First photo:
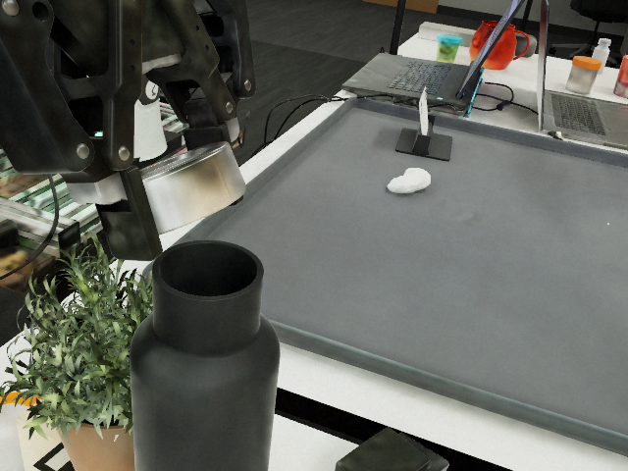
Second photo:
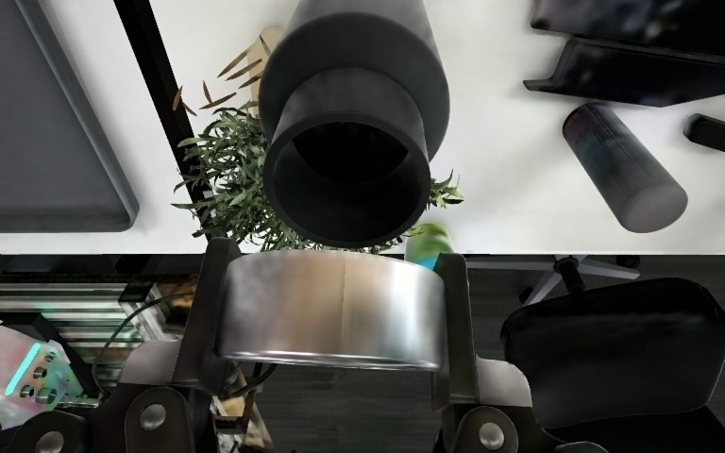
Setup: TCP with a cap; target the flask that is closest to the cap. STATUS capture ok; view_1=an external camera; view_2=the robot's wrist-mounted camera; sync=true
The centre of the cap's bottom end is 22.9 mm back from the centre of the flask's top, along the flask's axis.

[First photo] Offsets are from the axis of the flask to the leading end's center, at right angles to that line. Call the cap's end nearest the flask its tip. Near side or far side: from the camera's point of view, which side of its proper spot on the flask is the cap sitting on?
Far side
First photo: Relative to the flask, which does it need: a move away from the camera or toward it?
toward
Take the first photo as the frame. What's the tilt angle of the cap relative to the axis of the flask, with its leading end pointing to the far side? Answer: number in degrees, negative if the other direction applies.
-17
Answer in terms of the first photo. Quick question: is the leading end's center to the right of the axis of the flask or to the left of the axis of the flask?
Left
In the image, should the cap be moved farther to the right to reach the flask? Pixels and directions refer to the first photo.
Yes
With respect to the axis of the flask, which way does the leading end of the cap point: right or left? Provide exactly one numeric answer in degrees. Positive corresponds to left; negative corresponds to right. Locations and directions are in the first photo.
-24
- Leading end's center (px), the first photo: (186, 213)
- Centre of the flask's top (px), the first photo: (208, 267)
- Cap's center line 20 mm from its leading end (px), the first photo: (167, 170)
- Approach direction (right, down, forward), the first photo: [-0.11, 0.86, 0.49]
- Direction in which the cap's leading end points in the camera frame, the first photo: [0.34, 0.90, 0.27]
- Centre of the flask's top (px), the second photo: (346, 189)
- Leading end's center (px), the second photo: (336, 278)
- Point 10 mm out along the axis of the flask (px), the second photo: (344, 211)
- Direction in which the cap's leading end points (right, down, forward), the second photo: [0.05, -0.94, 0.33]
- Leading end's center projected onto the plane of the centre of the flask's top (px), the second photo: (342, 222)
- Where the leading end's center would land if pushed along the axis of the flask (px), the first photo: (185, 257)
